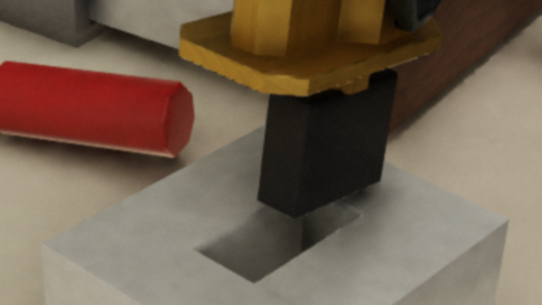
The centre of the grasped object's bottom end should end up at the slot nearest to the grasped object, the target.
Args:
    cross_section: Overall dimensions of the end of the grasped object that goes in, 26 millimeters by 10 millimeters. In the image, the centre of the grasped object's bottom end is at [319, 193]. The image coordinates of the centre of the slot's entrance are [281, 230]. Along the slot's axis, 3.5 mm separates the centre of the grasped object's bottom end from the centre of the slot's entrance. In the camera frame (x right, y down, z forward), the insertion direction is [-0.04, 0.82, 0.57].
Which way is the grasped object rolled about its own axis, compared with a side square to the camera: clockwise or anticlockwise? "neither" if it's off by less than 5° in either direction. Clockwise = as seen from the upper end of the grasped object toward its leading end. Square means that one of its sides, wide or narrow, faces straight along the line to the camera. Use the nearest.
Clockwise
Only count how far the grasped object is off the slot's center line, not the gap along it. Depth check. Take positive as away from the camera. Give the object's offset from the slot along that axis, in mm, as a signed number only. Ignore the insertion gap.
+7.8
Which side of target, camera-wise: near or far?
Far.
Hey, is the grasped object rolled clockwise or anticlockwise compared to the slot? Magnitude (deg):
Clockwise, 1°
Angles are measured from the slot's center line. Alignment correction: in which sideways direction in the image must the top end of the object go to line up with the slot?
Left
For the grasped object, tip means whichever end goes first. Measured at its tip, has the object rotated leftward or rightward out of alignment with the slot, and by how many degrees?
Leftward, 4°
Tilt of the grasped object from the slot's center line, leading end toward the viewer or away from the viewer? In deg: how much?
Toward, 6°
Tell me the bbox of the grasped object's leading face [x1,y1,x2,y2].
[252, 165, 382, 223]
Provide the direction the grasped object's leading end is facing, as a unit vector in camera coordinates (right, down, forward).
[-0.10, 0.87, 0.48]
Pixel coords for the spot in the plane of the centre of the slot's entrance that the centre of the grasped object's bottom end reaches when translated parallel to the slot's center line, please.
[318, 208]
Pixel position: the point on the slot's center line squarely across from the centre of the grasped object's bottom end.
[281, 214]
